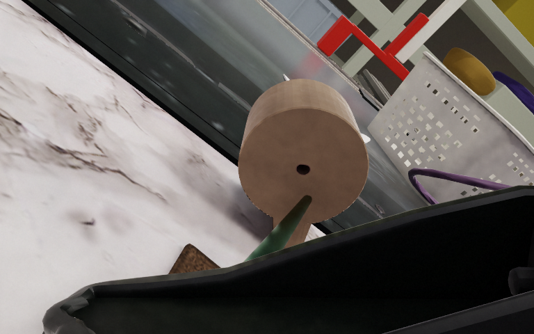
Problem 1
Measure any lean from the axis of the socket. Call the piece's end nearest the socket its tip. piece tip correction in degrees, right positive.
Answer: -15
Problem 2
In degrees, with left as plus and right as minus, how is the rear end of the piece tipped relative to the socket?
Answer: +15°
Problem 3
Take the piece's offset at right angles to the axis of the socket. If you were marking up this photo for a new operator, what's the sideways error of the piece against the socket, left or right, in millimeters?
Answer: Right, 1 mm
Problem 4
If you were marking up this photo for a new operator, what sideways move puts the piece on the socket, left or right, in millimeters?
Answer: Left, 1 mm
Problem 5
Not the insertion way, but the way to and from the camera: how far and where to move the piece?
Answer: 3 mm closer to the camera
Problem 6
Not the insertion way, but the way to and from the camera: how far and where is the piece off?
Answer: 3 mm too far from the camera
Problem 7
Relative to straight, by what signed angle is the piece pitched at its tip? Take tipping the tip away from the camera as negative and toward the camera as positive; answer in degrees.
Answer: -11°
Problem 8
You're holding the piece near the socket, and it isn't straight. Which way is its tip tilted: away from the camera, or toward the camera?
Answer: away
